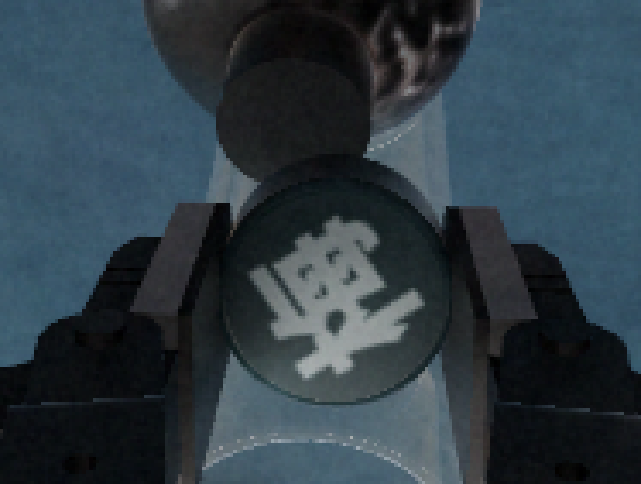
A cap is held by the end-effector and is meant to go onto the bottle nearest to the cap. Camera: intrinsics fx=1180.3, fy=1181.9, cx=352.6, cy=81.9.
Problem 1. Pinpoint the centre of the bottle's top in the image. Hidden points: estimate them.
(293, 127)

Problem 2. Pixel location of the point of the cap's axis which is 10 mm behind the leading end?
(335, 285)

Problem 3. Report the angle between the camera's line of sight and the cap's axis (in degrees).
18 degrees

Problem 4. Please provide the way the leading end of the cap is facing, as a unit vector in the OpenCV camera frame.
[0.00, -0.16, 0.99]

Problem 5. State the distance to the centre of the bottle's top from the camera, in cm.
18.2 cm

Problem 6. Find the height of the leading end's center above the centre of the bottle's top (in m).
0.0275 m

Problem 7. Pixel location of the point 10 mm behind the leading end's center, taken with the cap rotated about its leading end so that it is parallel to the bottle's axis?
(334, 310)

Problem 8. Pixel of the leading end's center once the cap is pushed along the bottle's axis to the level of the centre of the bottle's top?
(342, 148)

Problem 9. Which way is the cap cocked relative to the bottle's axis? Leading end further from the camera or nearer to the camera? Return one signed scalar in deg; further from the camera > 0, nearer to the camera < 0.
21

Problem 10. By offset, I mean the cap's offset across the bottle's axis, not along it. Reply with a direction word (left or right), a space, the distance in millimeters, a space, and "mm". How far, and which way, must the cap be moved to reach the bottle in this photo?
left 7.8 mm

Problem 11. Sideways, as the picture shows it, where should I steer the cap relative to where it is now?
Further left

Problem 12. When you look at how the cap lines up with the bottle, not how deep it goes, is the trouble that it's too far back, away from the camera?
Yes

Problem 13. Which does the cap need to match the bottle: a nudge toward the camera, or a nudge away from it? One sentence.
It needs a nudge toward the camera.

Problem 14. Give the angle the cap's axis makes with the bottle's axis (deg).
21 degrees
